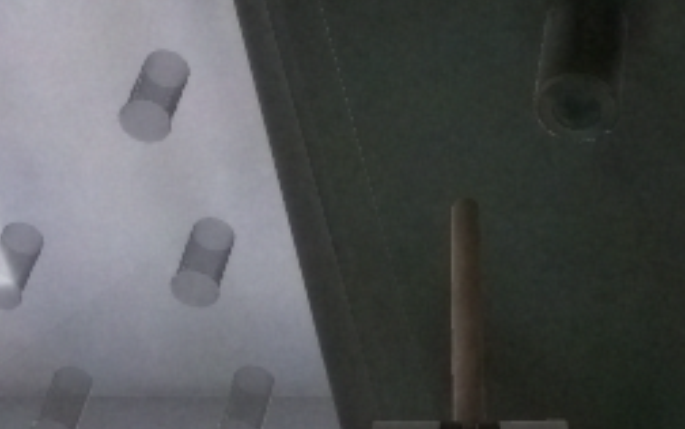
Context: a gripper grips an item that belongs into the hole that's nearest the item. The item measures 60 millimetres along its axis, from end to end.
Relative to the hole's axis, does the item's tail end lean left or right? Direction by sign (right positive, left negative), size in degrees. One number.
+7
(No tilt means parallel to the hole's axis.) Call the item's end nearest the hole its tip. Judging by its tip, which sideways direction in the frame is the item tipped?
Left
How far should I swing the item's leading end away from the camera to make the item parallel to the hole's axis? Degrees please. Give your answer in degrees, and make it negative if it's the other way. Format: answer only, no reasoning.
-1
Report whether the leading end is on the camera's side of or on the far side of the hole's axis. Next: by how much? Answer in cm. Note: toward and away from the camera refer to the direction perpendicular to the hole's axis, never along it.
far side, 0.46 cm
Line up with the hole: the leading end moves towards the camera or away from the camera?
towards
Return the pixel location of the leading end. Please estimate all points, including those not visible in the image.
(465, 207)
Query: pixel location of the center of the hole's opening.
(576, 110)
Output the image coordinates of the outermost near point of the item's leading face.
(466, 196)
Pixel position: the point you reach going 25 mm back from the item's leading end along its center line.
(468, 414)
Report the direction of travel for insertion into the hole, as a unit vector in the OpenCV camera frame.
[0.16, -0.58, 0.79]
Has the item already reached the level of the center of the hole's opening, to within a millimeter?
no
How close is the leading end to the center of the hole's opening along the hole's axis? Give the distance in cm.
1.05 cm
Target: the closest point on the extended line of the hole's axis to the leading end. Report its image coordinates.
(568, 182)
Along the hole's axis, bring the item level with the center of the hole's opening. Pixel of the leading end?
(478, 134)
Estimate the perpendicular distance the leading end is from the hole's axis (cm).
0.98 cm
